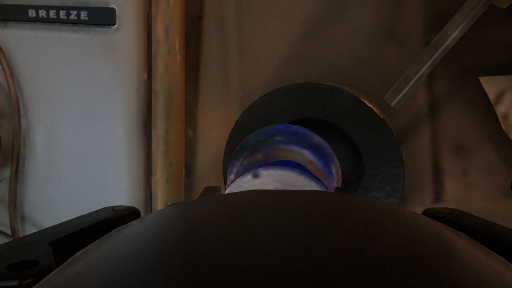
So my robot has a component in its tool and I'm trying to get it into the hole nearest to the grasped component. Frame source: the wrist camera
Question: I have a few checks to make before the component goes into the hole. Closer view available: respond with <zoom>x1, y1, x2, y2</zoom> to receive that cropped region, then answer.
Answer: <zoom>140, 20, 390, 270</zoom>
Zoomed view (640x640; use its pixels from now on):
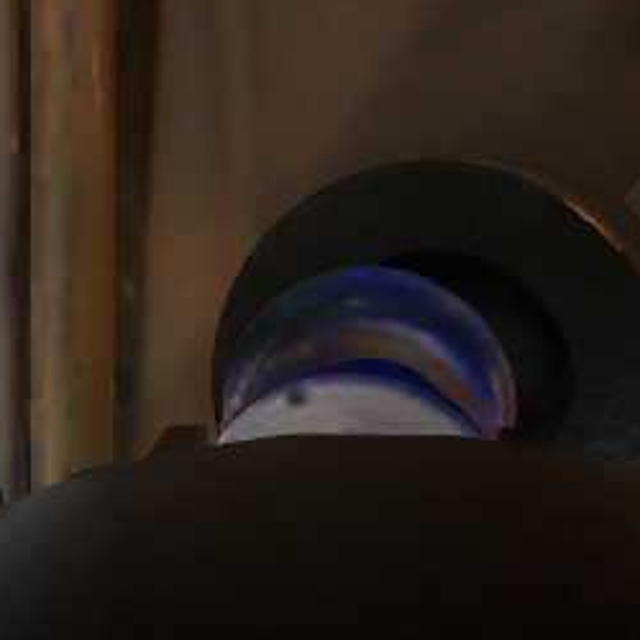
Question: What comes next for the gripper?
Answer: Tilt the component's tail end 13 degrees to the left and 6 degrees toward the top of the picture, pivoting on its leading end. Move the component 9 mm to the right. Then guide it straight in.
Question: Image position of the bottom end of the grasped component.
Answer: [362, 416]
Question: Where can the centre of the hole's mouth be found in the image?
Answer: [428, 396]
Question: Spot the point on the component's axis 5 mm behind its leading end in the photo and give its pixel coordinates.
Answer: [362, 425]
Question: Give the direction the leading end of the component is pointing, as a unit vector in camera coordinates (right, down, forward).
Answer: [0.07, -0.26, 0.96]
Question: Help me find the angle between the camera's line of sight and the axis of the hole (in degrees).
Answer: 16 degrees
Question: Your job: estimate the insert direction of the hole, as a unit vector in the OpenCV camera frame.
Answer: [0.30, -0.15, 0.94]
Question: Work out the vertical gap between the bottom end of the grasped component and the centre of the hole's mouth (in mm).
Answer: 18 mm
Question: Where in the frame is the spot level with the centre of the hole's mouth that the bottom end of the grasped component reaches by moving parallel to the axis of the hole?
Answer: [383, 394]
